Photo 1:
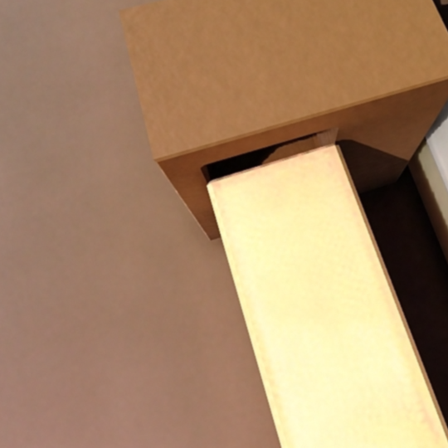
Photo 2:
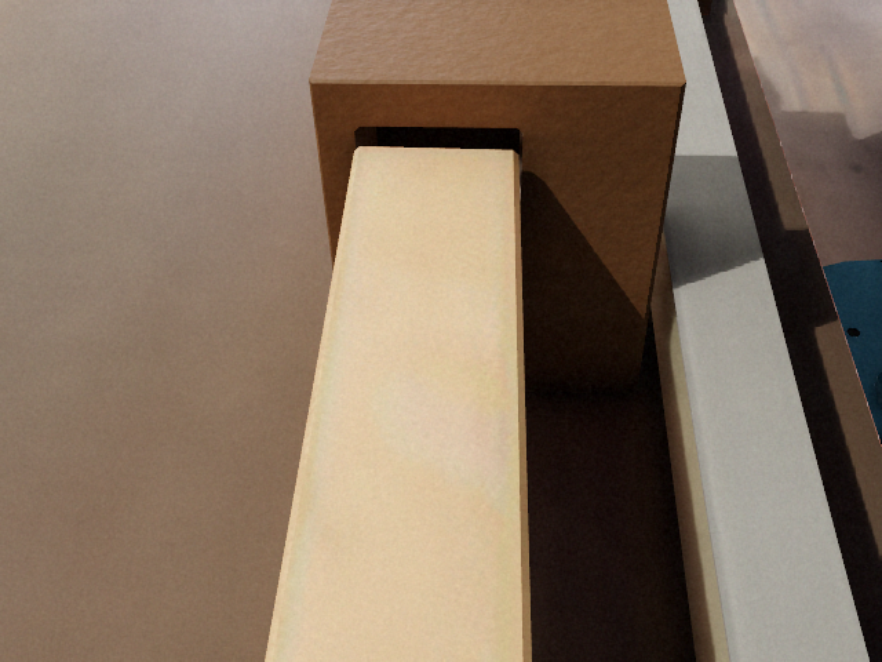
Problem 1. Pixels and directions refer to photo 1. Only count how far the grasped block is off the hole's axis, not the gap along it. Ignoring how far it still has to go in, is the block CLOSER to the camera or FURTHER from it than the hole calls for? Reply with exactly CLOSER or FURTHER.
FURTHER
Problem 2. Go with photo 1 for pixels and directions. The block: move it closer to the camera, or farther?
Closer
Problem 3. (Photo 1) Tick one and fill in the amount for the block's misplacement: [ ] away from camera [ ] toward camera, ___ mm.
Away from camera, 2 mm
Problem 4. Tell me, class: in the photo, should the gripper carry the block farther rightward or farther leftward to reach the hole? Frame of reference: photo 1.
It should carry it farther rightward.
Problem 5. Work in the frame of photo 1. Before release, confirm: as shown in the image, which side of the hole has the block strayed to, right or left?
Left
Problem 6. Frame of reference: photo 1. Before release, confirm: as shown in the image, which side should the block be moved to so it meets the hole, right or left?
Right
